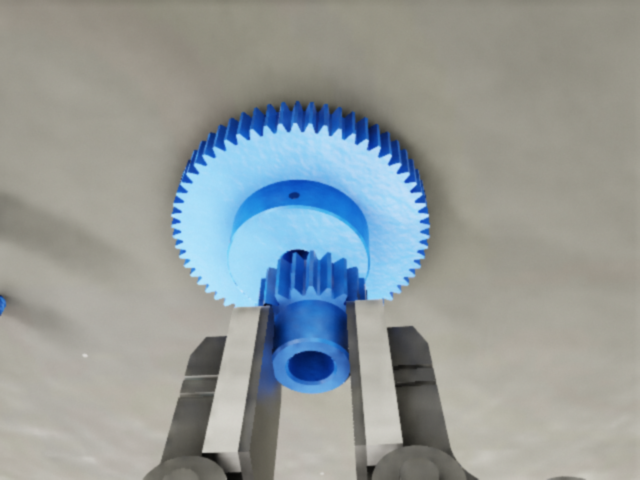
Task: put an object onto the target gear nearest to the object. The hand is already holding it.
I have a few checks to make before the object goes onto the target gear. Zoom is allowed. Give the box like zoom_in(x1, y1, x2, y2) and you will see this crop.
zoom_in(90, 0, 450, 360)
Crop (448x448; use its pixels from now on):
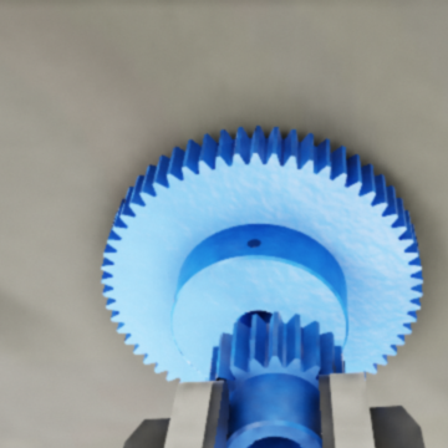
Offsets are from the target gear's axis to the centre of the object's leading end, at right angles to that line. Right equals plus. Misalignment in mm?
4 mm
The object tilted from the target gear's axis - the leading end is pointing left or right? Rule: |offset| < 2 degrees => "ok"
ok
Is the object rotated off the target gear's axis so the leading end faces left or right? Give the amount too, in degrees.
left, 1 degree
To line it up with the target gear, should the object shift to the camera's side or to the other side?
the other side
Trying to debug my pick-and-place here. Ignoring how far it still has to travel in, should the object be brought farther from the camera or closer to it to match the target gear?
Farther
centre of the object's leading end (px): (277, 363)
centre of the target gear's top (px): (259, 329)
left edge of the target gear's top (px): (169, 324)
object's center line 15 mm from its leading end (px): (275, 431)
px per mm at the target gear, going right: 5.5
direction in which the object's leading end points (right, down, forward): [0.01, -0.63, 0.78]
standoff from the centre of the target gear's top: 17 mm
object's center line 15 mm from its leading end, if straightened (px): (274, 431)
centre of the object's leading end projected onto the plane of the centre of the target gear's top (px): (280, 298)
